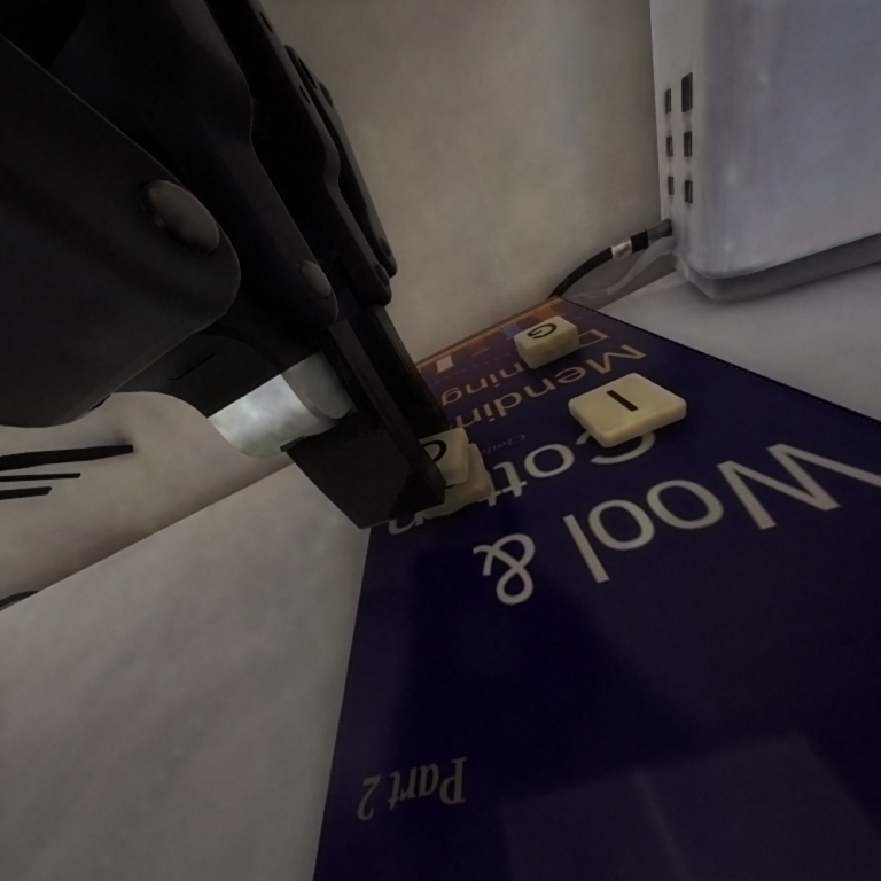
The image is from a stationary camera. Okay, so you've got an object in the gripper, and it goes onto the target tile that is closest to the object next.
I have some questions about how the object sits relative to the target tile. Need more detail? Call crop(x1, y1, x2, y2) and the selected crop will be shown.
crop(330, 410, 490, 570)
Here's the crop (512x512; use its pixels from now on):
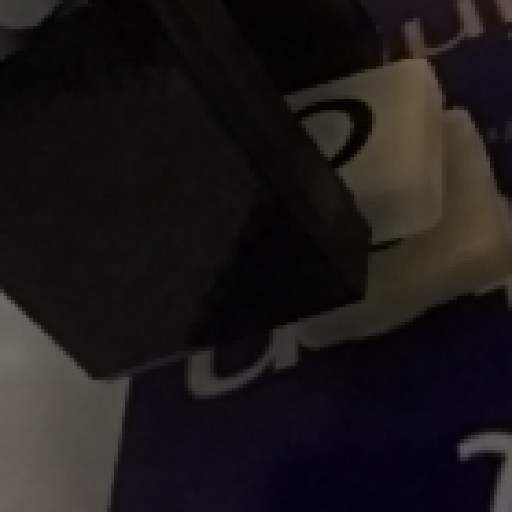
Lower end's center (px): [332, 182]
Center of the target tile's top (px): [377, 202]
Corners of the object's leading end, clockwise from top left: [247, 146], [445, 89], [444, 229], [202, 290]
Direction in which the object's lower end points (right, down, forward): [0.37, 0.80, 0.46]
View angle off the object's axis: 58 deg
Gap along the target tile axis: 5.2 mm
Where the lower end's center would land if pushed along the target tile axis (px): [359, 224]
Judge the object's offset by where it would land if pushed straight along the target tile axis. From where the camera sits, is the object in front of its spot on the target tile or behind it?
in front
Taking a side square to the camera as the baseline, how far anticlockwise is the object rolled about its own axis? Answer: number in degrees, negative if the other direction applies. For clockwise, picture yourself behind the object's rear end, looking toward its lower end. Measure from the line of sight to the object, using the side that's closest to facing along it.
-21
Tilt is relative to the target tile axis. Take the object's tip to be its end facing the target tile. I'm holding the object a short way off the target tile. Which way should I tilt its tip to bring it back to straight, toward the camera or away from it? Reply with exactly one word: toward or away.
away
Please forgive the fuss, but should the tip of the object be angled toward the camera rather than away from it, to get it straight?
No
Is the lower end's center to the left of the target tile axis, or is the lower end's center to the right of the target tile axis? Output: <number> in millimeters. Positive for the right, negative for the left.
-2.3
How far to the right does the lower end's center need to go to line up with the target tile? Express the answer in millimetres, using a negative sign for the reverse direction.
2.3
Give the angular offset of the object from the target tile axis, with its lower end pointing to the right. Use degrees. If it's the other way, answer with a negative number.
-5
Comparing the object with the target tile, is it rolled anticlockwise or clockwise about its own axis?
Clockwise
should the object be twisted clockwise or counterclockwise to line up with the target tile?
counterclockwise
